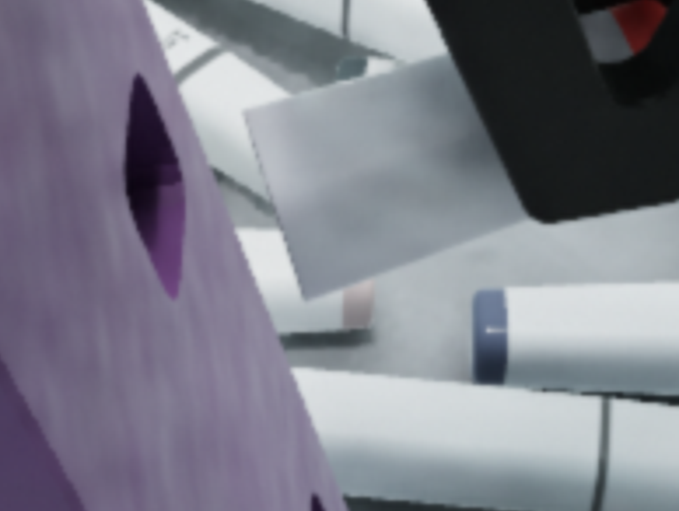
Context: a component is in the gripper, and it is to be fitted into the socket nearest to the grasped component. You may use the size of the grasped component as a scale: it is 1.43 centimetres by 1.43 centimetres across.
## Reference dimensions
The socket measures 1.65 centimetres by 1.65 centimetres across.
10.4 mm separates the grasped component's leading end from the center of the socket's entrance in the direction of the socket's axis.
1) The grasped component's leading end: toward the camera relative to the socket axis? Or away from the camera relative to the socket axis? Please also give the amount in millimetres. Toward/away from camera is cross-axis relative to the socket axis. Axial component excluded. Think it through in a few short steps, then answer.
Leading end at [272, 207], socket at [156, 186]
Gap along the axis ≈ 10.4 mm
Pushed straight in, it lands at [153, 226]
Its miss has a component of 8.8 px toward the camera
Scale that way ≈ 2.98 px/mm
Offset = 8.8 / 2.98 = 3.0 mm
Answer: toward, 3.0 mm
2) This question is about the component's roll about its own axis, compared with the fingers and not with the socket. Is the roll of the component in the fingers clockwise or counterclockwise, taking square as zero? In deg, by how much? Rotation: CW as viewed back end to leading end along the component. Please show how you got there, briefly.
Across its leading end, its midline runs from [253, 148] to [293, 269]
Square in the fingers, that would run from [255, 154] to [291, 263]
So it's rolled about 6° counterclockwise
Answer: counterclockwise, 6°
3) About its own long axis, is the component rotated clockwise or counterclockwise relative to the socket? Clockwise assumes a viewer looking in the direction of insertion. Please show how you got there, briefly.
Across its leading end, its midline runs from [253, 148] to [293, 269]
Matched to the socket, that would run from [254, 152] to [291, 265]
So it's rolled about 5° counterclockwise
Answer: counterclockwise
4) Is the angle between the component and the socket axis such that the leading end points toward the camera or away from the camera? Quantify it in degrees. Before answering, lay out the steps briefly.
If it were straight, the component would be seen about 78° from end-on
It's seen about 90° from end-on
Its back end leans 90 - 78 = 12° away from the camera, so its leading end points toward the camera
Answer: toward, 12°
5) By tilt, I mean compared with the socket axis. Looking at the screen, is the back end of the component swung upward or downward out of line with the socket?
upward
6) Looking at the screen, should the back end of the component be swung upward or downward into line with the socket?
downward
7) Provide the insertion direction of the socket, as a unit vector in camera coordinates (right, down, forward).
[-0.99, 0.16, 0.07]
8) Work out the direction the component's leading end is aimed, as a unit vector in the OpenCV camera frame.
[-0.94, 0.31, -0.14]
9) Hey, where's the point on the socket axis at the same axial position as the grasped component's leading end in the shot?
[273, 168]
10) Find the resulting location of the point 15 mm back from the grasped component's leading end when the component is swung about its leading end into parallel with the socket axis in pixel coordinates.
[445, 180]
